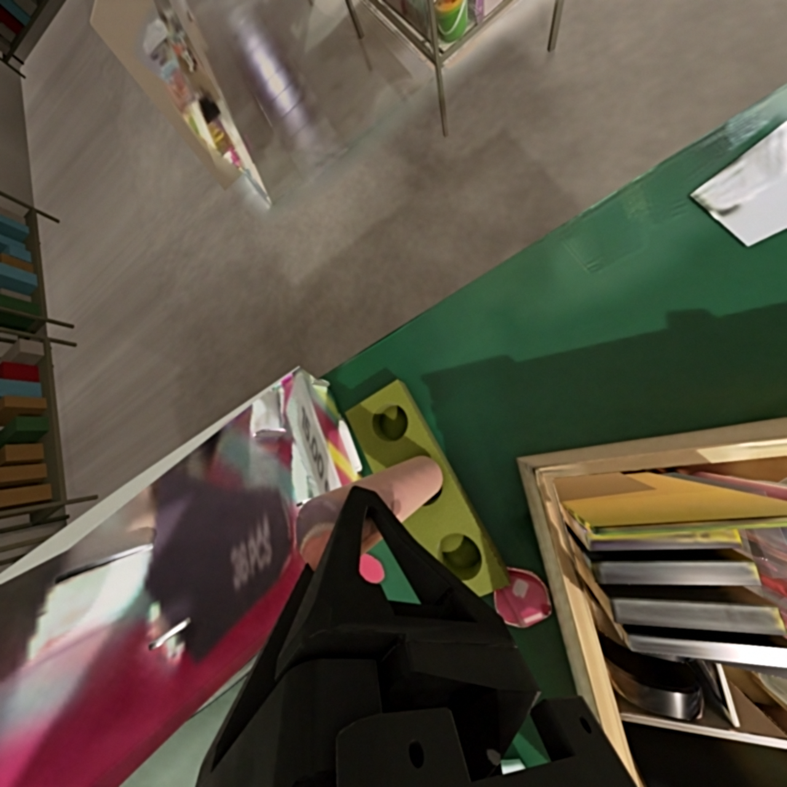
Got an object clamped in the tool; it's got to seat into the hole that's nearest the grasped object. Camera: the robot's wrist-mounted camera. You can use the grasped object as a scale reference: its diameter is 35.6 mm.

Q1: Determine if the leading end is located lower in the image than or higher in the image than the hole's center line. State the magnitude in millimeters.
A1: higher, 10 mm
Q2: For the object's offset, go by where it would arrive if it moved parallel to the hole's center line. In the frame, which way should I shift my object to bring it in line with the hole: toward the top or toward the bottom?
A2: bottom
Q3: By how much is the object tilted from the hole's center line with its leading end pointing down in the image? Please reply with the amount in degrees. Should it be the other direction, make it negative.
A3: -4
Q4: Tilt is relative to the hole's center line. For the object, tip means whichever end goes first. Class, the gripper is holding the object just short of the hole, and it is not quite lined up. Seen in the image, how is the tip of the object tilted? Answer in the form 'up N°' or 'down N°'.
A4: up 4°
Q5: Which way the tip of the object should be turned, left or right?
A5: It should be turned to the left.
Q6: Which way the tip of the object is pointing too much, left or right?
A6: It points too much to the right.
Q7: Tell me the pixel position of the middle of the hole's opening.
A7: x=421, y=484
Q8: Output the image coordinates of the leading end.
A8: x=423, y=475
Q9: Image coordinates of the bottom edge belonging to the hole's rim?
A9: x=421, y=505
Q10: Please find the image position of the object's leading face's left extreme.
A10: x=406, y=473
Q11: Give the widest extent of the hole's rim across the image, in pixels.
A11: 43 px
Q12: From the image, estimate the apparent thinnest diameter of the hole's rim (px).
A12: 39 px
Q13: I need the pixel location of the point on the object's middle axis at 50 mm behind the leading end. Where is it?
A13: x=398, y=490
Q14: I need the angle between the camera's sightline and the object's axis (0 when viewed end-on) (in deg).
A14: 26°
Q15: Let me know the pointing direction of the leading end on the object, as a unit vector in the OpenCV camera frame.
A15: [0.48, 0.06, 0.88]
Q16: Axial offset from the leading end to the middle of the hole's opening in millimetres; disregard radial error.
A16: Can't tell exactly at this size: about 0 to 17 mm. A closer look would help.
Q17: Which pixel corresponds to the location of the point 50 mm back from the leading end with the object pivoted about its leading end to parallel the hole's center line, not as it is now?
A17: x=409, y=487
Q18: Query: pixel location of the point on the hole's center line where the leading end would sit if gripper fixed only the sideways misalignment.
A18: x=419, y=486
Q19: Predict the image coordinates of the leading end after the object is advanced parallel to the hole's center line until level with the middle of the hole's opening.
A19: x=425, y=474
